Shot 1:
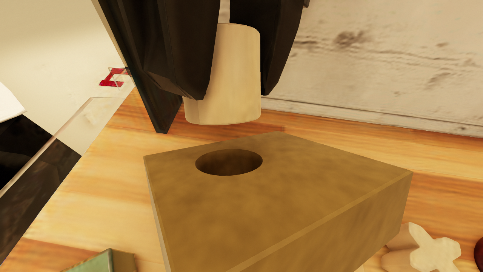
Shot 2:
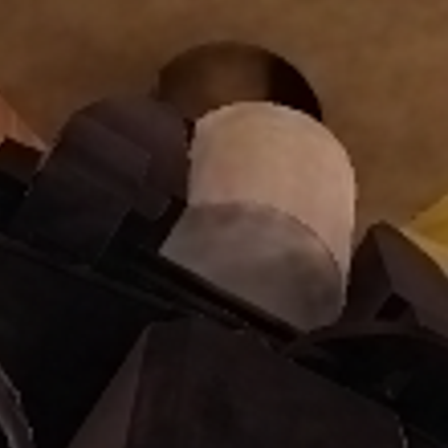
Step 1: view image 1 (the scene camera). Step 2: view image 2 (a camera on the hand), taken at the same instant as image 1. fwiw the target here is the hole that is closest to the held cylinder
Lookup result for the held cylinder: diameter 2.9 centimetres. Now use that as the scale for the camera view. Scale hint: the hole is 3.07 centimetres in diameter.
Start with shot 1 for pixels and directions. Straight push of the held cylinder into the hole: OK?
Not yet. Move the held cylinder 1.4 mm to the right and 7.0 mm away from the viewer. Then guide it straight in.
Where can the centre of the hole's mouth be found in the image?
(229, 160)
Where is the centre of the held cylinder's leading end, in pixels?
(223, 118)
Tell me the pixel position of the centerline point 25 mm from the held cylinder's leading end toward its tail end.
(219, 49)
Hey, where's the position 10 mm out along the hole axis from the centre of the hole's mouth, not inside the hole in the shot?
(228, 139)
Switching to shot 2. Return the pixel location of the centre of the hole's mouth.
(232, 124)
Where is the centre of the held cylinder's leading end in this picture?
(261, 183)
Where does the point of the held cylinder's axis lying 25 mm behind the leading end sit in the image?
(240, 272)
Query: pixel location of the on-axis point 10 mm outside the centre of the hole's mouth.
(224, 151)
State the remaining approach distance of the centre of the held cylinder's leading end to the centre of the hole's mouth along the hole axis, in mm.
20.9 mm
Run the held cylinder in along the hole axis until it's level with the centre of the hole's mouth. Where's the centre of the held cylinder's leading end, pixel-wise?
(274, 124)
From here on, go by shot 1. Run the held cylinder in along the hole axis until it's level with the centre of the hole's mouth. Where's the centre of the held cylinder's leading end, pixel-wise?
(226, 166)
